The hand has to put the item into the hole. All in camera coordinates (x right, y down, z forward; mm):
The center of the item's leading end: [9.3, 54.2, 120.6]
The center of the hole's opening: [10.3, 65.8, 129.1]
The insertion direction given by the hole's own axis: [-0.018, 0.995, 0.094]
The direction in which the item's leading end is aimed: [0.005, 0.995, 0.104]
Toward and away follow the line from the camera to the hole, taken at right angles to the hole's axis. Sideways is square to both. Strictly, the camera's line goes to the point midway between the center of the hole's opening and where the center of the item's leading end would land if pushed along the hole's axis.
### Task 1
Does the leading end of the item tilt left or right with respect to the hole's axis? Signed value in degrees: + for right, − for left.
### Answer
+1.2
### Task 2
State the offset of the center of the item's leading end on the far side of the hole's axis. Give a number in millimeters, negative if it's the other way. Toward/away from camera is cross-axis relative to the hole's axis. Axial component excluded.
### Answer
-7
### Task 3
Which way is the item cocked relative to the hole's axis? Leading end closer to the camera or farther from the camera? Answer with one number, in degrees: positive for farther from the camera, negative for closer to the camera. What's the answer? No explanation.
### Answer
+0.7
